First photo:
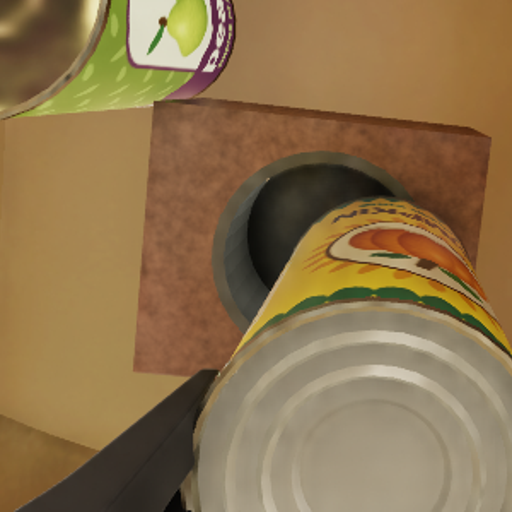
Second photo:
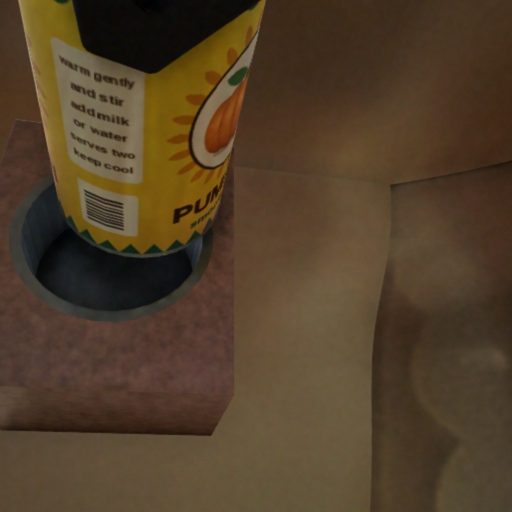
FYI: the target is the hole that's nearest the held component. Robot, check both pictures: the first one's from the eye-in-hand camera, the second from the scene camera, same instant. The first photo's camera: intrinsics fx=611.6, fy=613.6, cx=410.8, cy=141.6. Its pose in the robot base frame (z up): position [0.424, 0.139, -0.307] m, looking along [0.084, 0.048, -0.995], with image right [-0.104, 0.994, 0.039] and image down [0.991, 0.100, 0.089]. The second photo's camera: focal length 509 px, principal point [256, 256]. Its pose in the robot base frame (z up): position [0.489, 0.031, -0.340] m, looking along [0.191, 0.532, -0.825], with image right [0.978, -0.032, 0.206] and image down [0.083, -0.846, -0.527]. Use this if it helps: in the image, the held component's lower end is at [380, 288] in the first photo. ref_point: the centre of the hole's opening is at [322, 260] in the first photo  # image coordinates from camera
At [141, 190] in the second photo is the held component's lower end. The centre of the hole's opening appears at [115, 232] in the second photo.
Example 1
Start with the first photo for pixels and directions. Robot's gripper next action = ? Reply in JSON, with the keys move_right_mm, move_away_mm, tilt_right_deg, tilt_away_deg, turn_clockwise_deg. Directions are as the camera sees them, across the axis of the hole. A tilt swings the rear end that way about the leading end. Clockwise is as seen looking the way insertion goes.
{"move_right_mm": -17.9, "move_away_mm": -5.0, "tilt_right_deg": 0, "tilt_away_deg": 0, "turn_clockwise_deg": 0}
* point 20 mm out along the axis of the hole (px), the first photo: [314, 282]
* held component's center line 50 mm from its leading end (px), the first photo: [376, 366]
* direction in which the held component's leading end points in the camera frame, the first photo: [-0.04, -0.08, 1.00]
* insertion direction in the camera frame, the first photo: [-0.04, -0.09, 1.00]
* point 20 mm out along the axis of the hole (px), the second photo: [114, 193]
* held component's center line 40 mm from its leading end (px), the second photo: [143, 99]
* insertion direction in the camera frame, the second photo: [-0.21, 0.53, 0.82]
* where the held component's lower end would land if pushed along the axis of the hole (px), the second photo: [141, 192]
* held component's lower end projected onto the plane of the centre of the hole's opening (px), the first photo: [380, 287]
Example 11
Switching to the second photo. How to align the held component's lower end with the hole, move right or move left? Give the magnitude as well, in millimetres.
left, 8.3 mm
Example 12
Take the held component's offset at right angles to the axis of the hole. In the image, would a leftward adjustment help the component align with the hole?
Yes
